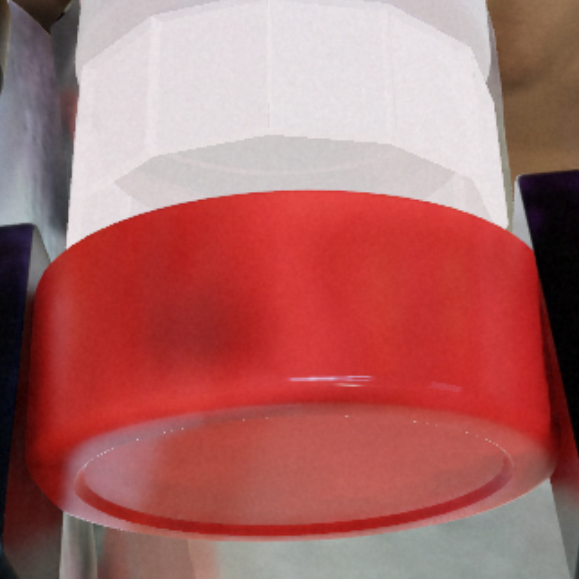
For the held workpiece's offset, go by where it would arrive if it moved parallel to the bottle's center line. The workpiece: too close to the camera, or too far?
Too far

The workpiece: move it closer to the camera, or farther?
Closer

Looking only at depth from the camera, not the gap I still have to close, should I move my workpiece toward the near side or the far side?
Toward the near side.
